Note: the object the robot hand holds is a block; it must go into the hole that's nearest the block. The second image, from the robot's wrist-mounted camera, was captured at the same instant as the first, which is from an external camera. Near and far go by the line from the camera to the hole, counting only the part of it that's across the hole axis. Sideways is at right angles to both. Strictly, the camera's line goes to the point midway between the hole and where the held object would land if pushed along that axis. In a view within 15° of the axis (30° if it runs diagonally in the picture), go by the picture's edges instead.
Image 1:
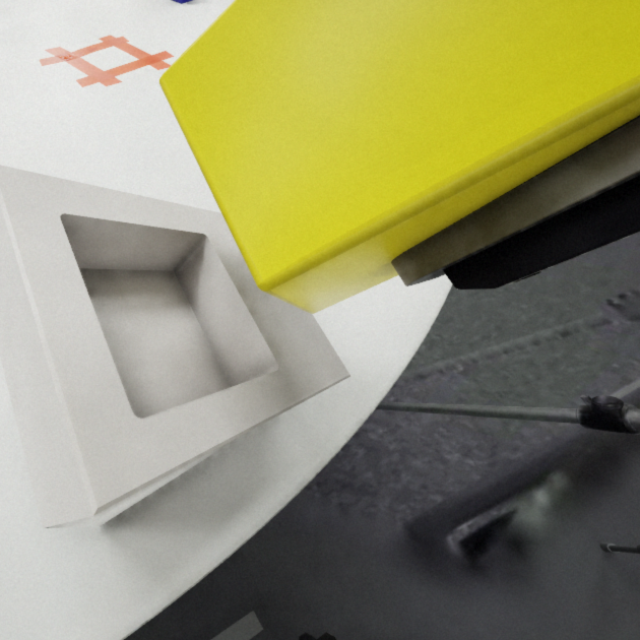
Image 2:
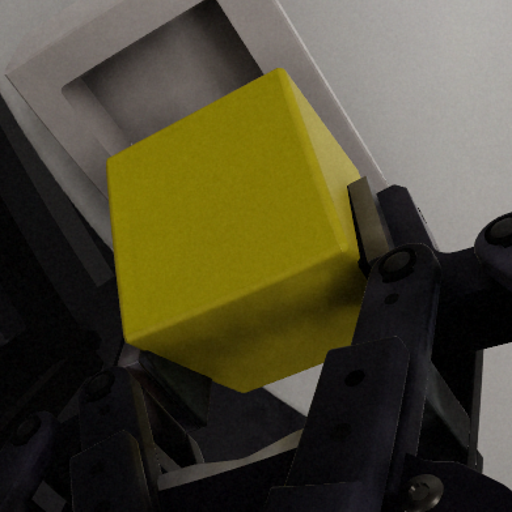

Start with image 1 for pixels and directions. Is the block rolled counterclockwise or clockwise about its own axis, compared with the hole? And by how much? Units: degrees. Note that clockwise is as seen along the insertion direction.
0 deg
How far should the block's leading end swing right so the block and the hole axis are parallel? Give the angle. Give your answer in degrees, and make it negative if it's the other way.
13
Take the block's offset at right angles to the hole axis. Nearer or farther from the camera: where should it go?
nearer
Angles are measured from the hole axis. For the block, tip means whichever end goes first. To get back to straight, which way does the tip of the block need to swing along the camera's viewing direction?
Away from the camera
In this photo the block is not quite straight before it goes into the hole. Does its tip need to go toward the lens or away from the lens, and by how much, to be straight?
Away from the lens, 14°
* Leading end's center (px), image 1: (247, 219)
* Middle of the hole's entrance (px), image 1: (181, 299)
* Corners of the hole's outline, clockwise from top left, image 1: (58, 212), (206, 233), (280, 369), (135, 421)
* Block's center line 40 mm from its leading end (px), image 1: (434, 94)
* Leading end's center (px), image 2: (238, 166)
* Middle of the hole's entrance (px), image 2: (183, 114)
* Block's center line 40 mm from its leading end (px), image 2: (277, 300)
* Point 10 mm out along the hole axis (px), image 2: (185, 131)
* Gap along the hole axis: 21.4 mm
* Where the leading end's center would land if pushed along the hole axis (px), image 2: (230, 126)
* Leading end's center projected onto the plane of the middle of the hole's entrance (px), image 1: (195, 272)
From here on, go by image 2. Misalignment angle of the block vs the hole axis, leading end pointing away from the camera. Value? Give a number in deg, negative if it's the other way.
-18
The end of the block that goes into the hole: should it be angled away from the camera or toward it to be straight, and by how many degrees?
Away from the camera, 18°
